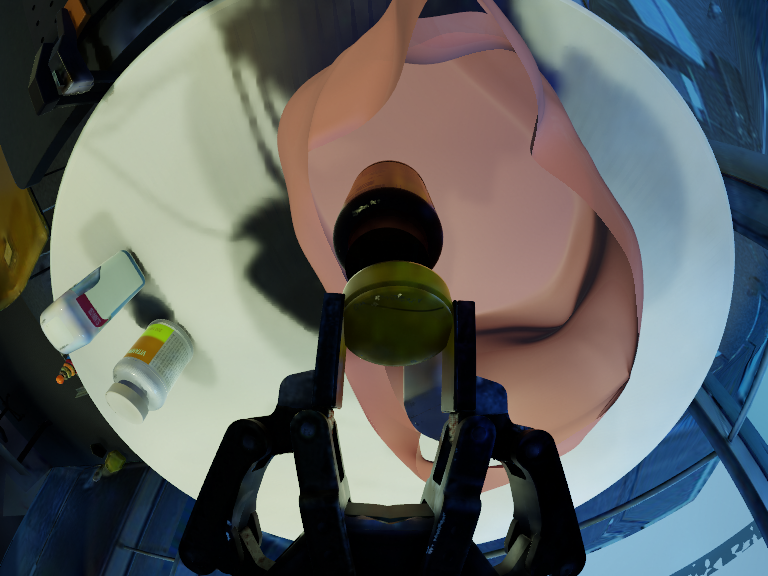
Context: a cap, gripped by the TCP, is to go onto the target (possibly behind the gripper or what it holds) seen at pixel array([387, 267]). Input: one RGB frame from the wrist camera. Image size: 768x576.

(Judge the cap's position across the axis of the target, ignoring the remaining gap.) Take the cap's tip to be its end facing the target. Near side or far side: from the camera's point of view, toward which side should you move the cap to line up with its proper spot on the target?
Near side

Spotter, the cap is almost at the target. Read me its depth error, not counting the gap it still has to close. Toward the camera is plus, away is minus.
-11.1 mm

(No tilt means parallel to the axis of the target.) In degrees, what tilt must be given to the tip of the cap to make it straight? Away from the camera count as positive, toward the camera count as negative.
+12°

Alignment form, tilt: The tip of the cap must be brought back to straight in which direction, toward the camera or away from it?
The tip must be brought back 12° away from the camera.

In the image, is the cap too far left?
No

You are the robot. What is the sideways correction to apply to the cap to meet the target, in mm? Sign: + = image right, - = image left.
-3.3 mm

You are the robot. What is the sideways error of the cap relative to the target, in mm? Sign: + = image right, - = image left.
+3.3 mm
